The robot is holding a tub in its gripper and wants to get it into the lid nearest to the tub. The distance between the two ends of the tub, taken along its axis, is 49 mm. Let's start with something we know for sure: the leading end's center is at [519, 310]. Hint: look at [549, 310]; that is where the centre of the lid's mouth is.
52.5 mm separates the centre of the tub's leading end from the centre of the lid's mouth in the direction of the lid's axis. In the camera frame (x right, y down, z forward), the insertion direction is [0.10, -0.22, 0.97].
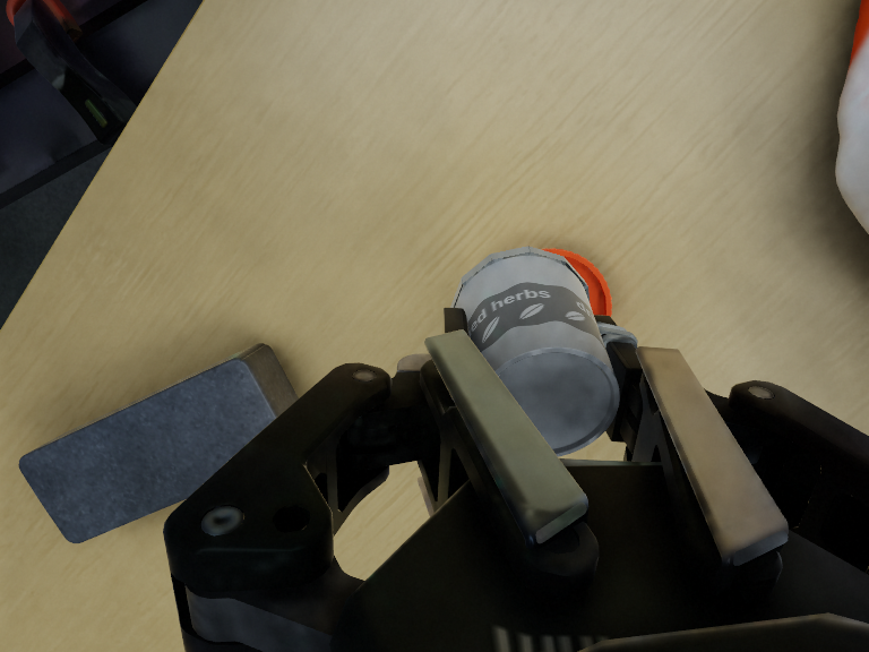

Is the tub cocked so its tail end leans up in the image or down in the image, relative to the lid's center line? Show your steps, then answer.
Leading end at [519, 310]
30 mm back along its center line: [534, 363]
If it were straight, that would be at [523, 331]
The difference has a component of 33.2 px down in the image
At about 3.45 px/mm, that's 33.2 / 3.45 = 9.6 mm
Its tail end leans asin(9.6 / 30) = 19° that way, so its leading end points up in the image
Answer: Down

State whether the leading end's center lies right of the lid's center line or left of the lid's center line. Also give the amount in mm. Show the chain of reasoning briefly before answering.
Leading end at [519, 310], lid at [549, 310]
Gap along the axis ≈ 52.5 mm
Pushed straight in, it lands at [513, 285]
Its miss has a component of 36.7 px left
Scale that way ≈ 2.4 px/mm
Offset = 36.7 / 2.4 = 15.3 mm
Answer: 15.3 mm left

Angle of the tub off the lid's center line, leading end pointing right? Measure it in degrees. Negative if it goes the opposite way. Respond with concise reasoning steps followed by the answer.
Leading end at [519, 310]
30 mm back along its center line: [534, 363]
If it were straight, that would be at [523, 331]
The difference has a component of 12.7 px right
At about 3.61 px/mm, that's 12.7 / 3.61 = 3.5 mm
Its tail end leans asin(3.5 / 30) = 7° that way, so its leading end points left
Answer: -7

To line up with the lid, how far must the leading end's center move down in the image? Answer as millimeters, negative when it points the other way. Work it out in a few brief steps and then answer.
Leading end at [519, 310], lid at [549, 310]
Gap along the axis ≈ 52.5 mm
Pushed straight in, it lands at [513, 285]
Its miss has a component of 23.4 px up in the image
Scale that way ≈ 2.34 px/mm
Offset = 23.4 / 2.34 = 10.0 mm
Answer: 10.0
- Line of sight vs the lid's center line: 12°
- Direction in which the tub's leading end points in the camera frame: [-0.02, -0.52, 0.85]
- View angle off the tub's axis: 31°
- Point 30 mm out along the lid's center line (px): [557, 325]
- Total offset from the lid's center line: 18.3 mm
